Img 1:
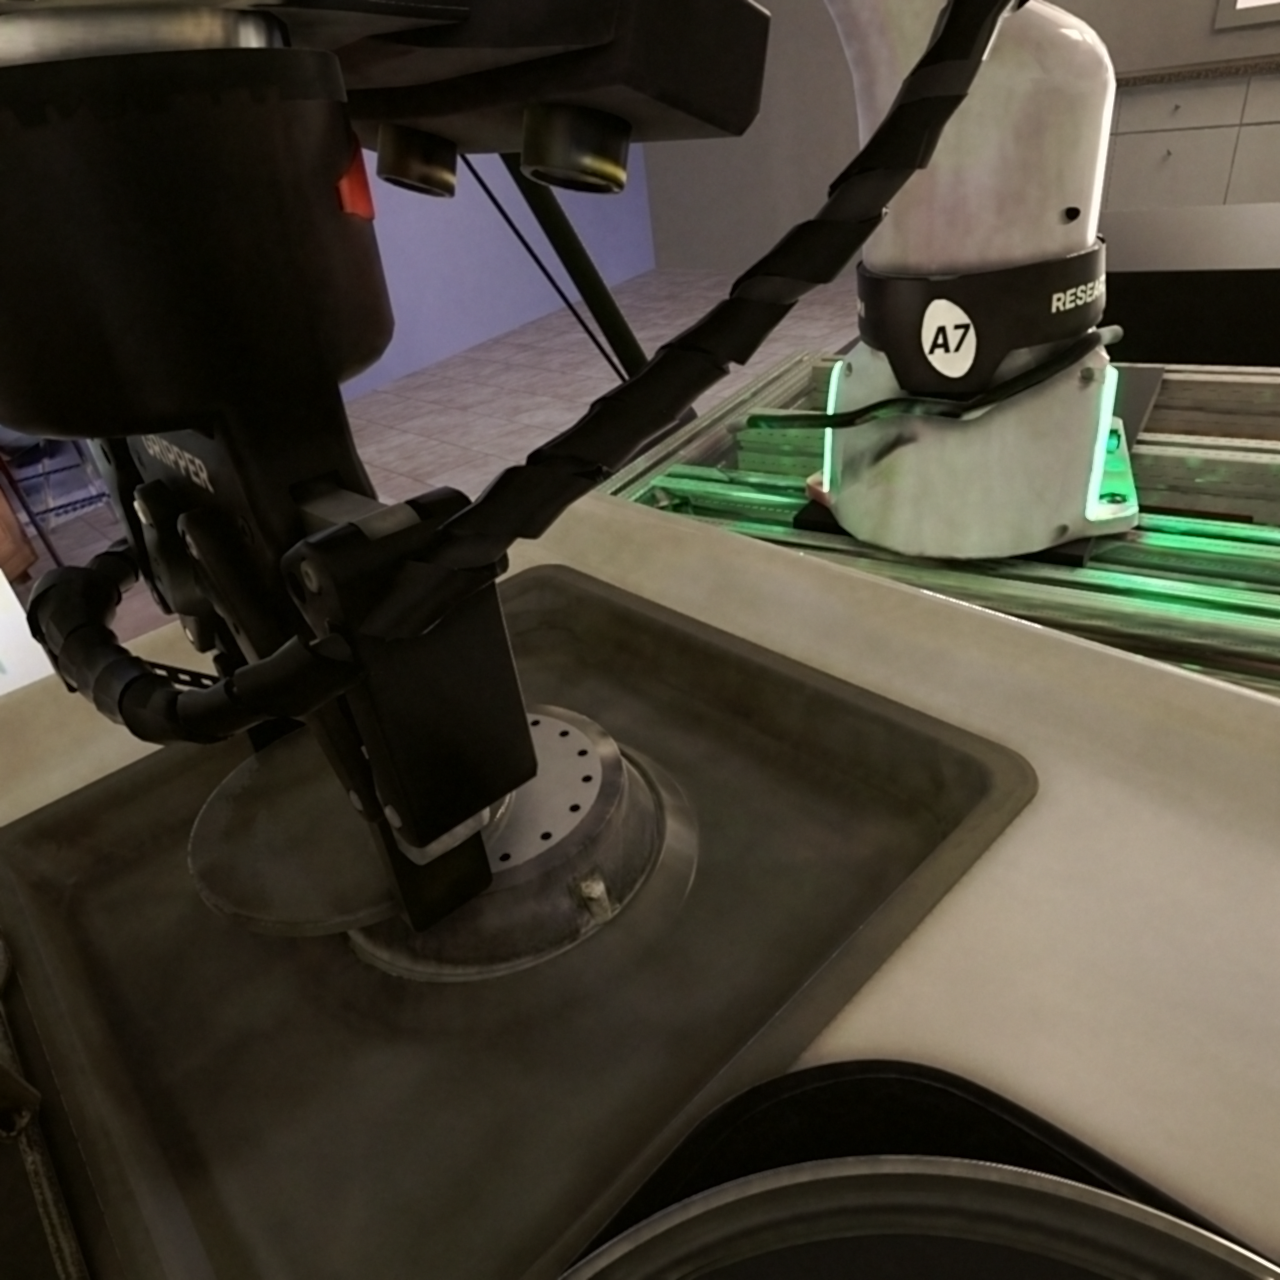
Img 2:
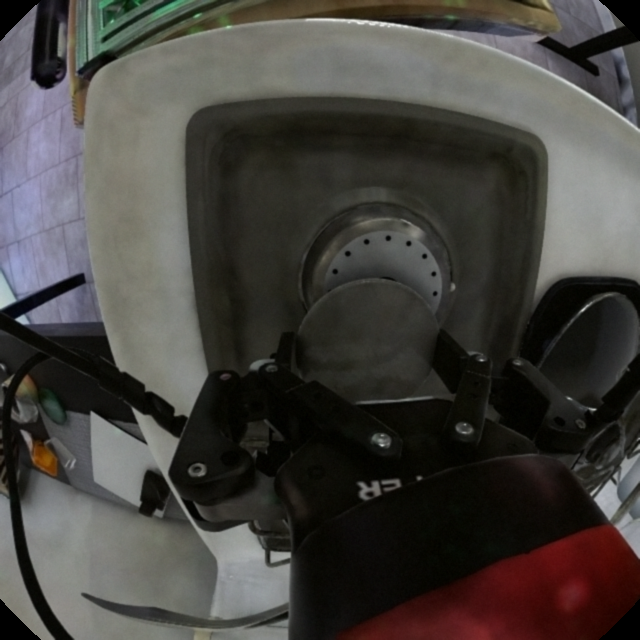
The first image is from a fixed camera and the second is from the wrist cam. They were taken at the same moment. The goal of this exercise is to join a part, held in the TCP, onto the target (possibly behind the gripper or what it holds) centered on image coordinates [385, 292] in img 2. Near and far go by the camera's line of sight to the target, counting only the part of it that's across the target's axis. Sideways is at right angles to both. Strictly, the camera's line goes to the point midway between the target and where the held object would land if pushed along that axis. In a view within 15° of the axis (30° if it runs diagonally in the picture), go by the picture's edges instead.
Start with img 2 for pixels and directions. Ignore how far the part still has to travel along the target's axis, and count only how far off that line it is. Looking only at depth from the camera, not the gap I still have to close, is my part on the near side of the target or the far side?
It's on the far side.
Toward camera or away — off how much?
23 mm away from the camera.
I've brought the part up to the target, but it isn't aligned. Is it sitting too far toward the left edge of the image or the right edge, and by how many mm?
The left edge, 22 mm
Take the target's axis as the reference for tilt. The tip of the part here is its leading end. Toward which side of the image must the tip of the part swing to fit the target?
Right
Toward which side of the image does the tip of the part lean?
Left
